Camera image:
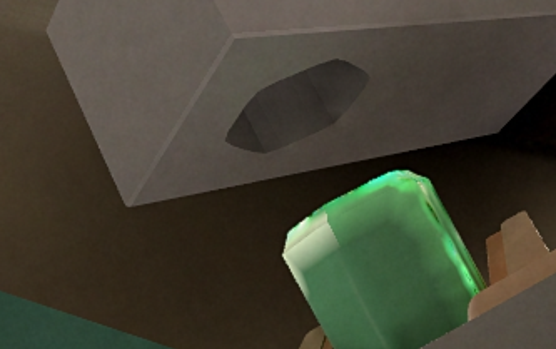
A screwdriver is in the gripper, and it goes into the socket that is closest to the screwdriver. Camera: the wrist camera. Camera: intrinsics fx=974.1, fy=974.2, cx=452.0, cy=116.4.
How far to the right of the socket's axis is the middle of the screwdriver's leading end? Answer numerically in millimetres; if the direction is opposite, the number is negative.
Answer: 0
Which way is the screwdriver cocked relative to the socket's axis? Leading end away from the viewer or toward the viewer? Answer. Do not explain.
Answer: toward
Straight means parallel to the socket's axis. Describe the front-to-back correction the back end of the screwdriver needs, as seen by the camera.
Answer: Leaning toward the camera
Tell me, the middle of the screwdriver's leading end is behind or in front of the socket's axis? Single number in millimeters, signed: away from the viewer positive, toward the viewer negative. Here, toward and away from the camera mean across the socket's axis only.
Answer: -4
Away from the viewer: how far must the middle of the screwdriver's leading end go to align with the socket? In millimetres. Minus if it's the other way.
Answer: 4
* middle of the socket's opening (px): (299, 108)
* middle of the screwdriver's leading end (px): (347, 196)
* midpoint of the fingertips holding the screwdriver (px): (435, 309)
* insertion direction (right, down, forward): [-0.49, -0.80, 0.34]
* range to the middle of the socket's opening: 15.8 cm
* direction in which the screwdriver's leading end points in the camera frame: [-0.48, -0.86, 0.15]
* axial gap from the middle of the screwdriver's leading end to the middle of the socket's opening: 18 mm
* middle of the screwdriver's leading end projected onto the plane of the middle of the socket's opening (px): (293, 98)
